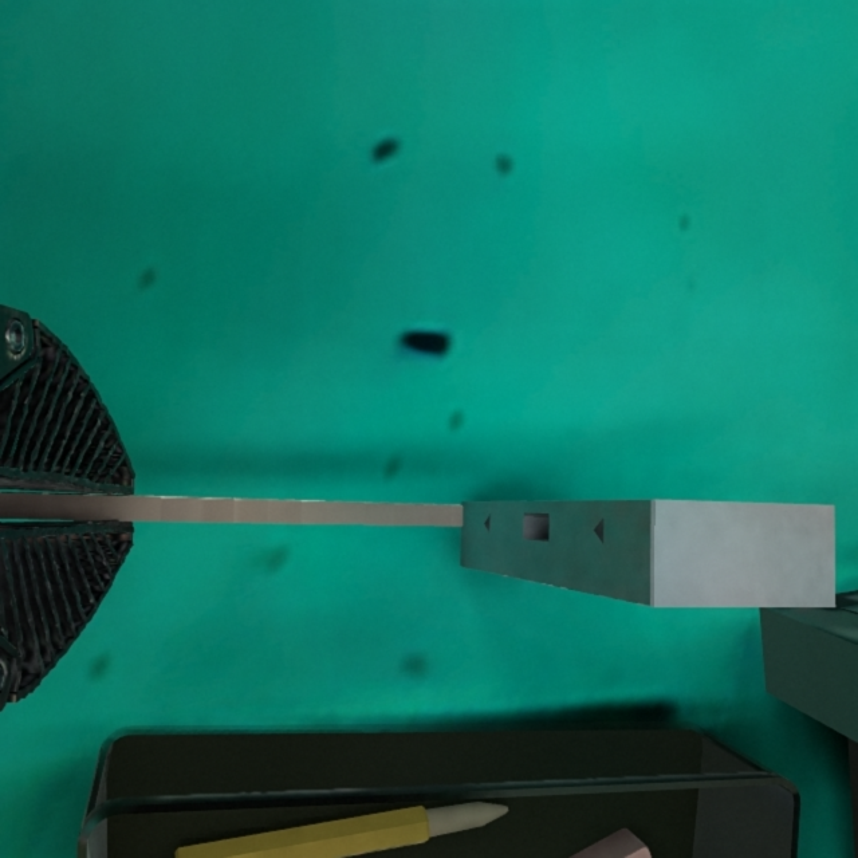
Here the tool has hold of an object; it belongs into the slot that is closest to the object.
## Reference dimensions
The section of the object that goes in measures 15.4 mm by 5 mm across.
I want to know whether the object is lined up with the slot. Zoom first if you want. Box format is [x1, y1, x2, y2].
[180, 280, 650, 750]
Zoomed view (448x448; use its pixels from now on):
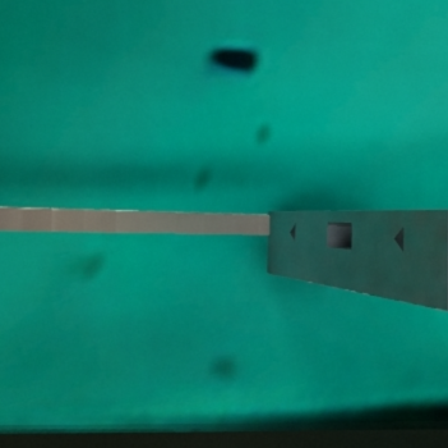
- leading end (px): (256, 224)
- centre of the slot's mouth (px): (339, 235)
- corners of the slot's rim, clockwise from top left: (327, 222), (352, 222), (351, 249), (327, 247)
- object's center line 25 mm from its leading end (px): (165, 222)
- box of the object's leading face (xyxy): [242, 214, 272, 235]
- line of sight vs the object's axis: 60°
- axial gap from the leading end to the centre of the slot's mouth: 23 mm
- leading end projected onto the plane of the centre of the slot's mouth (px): (342, 226)
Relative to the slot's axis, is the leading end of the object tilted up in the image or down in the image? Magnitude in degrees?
0°
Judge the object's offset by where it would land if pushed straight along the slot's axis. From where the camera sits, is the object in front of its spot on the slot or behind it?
in front
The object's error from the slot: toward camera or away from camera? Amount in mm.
Toward camera, 3 mm.
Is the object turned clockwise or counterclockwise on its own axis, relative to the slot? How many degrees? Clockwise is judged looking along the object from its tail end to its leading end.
0°
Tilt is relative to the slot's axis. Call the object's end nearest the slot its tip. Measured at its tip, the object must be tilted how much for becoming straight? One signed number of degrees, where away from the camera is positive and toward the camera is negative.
-13°
